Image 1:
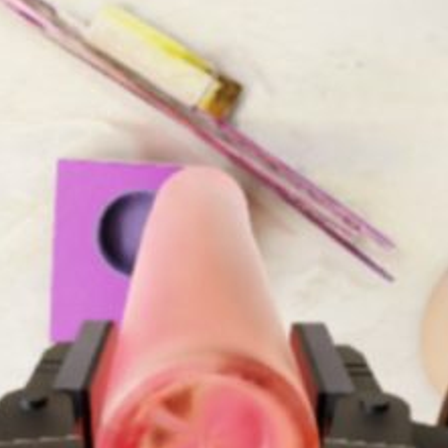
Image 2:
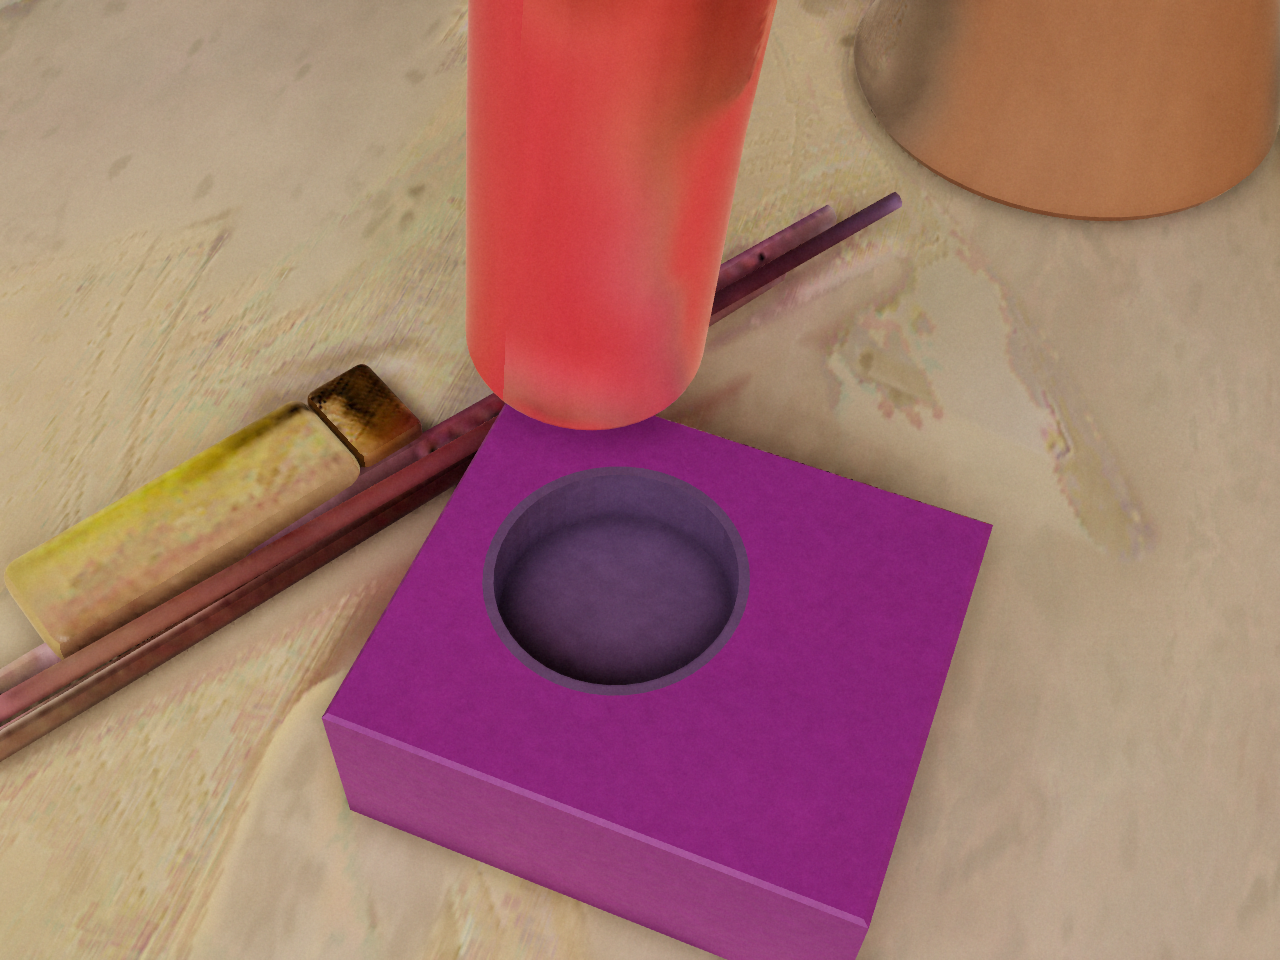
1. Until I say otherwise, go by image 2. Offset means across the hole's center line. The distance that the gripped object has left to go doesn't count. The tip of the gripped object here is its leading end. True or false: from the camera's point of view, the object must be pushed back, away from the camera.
False

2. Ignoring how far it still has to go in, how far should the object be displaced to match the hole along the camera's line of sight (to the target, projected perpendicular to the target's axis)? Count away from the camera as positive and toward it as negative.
-28.2 mm

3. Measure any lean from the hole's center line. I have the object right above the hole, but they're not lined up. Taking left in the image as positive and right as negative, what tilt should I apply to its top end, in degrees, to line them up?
5°

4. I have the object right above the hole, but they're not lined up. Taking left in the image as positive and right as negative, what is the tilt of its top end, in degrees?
-5°

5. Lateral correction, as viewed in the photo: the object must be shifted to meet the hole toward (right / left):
Right

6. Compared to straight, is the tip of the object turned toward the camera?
No
